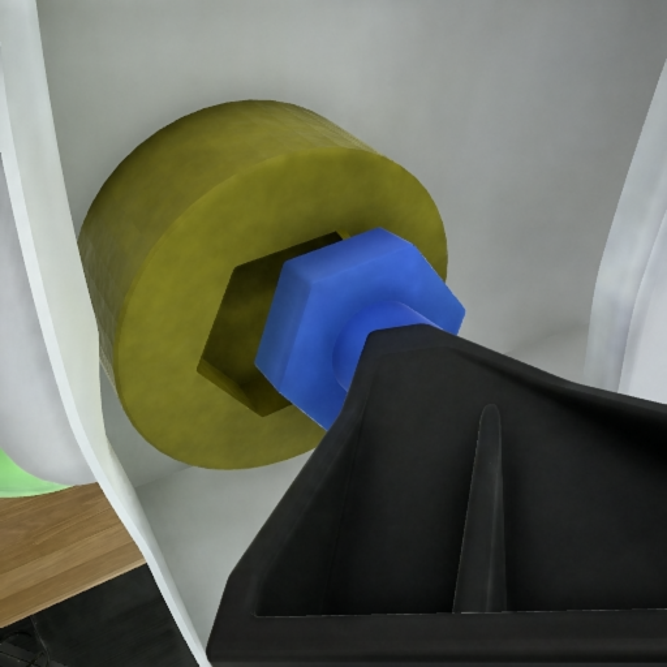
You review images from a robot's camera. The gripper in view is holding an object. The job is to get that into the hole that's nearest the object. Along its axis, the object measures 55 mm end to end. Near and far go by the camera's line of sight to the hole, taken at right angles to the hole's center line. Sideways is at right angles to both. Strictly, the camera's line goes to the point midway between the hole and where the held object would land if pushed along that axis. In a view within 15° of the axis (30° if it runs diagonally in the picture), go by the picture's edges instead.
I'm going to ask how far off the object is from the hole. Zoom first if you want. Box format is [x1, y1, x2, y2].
[160, 70, 550, 460]
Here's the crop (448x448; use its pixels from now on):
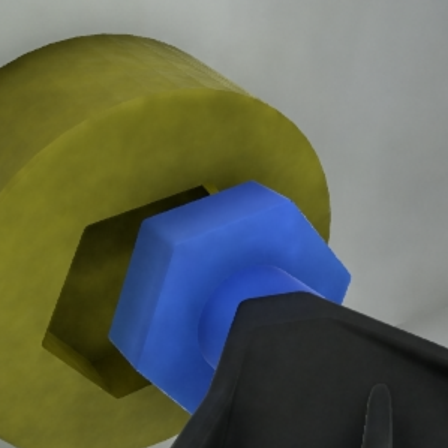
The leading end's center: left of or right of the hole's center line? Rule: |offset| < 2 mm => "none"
Right
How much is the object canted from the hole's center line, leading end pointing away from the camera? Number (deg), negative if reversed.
+10
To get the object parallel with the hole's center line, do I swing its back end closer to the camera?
No
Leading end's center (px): [214, 292]
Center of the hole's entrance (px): [161, 297]
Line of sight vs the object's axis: 37°
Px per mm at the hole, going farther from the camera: 3.3
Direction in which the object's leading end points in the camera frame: [-0.46, -0.39, 0.80]
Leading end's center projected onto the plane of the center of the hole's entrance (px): [194, 272]
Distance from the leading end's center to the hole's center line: 8.9 mm
